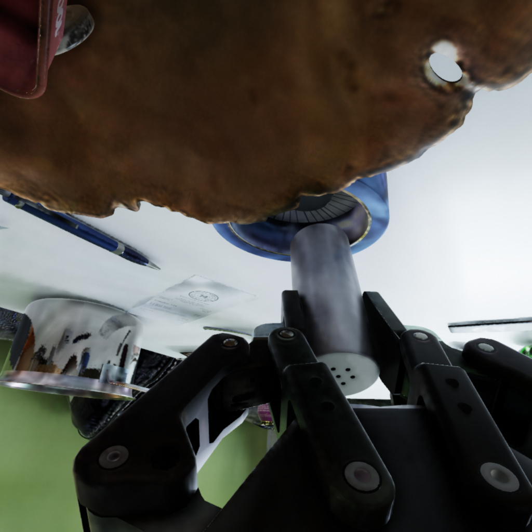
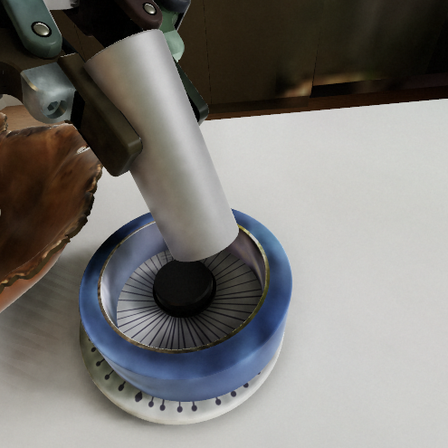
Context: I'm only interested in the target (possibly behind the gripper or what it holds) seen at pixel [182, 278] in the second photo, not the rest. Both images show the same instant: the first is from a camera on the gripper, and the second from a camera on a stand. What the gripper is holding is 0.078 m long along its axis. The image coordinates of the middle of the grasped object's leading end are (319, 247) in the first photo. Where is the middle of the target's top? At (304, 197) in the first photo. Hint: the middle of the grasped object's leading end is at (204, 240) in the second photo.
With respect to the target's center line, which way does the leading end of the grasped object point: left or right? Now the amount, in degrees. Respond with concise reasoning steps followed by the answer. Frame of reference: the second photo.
Leading end at (204, 240)
50 mm back along its center line: (155, 131)
If it were straight, that would be at (189, 133)
The difference has a component of 31.7 px left
At about 2.84 px/mm, that's 31.7 / 2.84 = 11.2 mm
Its back end leans asin(11.2 / 50) = 13° that way, so its leading end points right
Final answer: right, 13°

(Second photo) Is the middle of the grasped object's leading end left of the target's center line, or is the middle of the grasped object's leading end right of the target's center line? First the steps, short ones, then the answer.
Leading end at (204, 240), target at (182, 278)
Gap along the axis ≈ 25.0 mm
Pushed straight on, it lands at (209, 274)
Its miss has a component of 27.2 px right
Scale that way ≈ 2.0 px/mm
Offset = 27.2 / 2.0 = 13.6 mm
Final answer: right

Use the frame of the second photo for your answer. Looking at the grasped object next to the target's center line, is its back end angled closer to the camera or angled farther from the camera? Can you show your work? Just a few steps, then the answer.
If it were straight, the grasped object would be seen about 44° from end-on
It's seen about 65° from end-on
Its back end leans 65 - 44 = 21° farther from the camera, so its leading end points closer to the camera
Final answer: farther

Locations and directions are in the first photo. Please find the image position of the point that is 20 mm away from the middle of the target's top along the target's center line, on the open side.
(303, 229)

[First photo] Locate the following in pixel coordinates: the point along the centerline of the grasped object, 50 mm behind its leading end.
(329, 319)

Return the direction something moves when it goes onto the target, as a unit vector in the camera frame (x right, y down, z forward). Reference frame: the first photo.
[0.08, -0.91, 0.41]

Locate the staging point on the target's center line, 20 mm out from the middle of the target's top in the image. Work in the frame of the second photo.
(175, 252)

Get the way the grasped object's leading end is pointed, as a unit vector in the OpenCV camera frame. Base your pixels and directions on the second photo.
[0.40, 0.84, 0.35]

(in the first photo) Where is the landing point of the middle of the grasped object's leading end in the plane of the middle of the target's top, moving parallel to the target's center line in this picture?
(320, 208)
